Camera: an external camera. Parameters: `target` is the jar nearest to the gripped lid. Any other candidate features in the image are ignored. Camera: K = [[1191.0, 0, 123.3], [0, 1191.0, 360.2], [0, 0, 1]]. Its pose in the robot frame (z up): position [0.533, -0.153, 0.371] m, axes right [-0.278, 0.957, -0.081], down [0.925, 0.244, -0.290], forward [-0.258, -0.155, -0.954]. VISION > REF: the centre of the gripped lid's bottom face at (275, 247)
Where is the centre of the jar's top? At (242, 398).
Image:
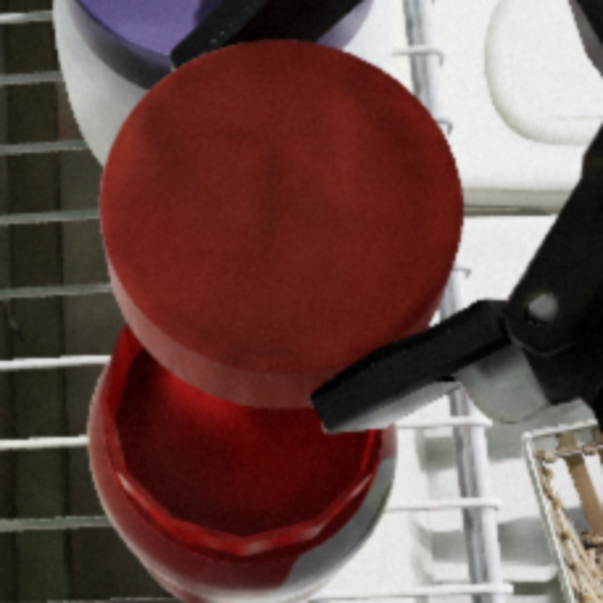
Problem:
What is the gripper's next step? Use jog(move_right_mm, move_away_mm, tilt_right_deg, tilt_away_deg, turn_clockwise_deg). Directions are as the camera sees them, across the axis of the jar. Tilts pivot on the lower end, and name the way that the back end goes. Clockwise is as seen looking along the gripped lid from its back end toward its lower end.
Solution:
jog(-3.8, -24.7, 0, 0, 0)

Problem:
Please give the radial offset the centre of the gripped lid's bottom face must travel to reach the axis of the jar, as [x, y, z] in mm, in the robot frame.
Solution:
[25.0, 0.4, 0.0]

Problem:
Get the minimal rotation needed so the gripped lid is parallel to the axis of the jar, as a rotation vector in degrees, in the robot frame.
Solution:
[0, 0, 0]

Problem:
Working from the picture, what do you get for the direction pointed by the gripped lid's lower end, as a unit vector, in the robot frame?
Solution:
[0.01, 0.00, -1.00]
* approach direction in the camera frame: [0.08, 0.29, 0.95]
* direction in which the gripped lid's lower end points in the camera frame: [0.08, 0.30, 0.95]
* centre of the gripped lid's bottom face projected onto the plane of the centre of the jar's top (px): (271, 284)
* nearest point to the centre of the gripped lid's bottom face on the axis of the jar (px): (244, 370)
